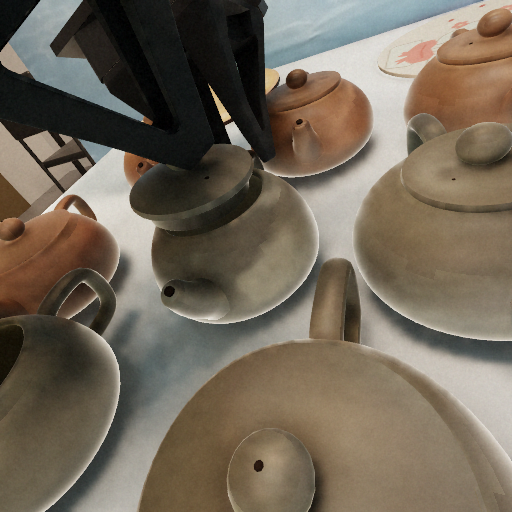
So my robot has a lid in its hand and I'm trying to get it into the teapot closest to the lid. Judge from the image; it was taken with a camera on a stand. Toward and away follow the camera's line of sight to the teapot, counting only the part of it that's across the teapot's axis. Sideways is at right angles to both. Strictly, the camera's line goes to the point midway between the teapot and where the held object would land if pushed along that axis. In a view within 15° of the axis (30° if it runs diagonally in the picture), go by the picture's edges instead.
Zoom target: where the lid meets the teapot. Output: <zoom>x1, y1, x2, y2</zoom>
<zoom>60, 110, 280, 330</zoom>
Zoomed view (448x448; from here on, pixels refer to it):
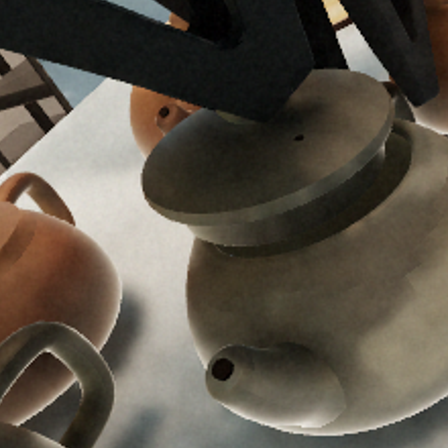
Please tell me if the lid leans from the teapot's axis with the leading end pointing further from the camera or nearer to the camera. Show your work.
If it were straight, the lid would be seen about 65° from end-on
It's seen about 61° from end-on
Its top leans 65 - 61 = 4° nearer to the camera, so its leading end points further from the camera
=> Further
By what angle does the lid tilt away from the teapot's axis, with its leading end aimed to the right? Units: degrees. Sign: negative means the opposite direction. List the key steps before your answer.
Leading end at x=283, y=178
10 mm back along its center line: x=265, y=136
If it were straight, that would be at x=261, y=137
The difference has a component of 4.5 px to the right
At about 5.12 px/mm, that's 4.5 / 5.12 = 0.9 mm
Its top leans asin(0.9 / 10) = 5° that way, so its leading end points to the left
=> -5
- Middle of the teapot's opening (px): x=308, y=182
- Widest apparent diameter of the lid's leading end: 214 px
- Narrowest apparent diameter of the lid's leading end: 105 px
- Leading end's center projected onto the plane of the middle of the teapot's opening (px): x=290, y=190
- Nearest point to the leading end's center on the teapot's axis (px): x=302, y=171
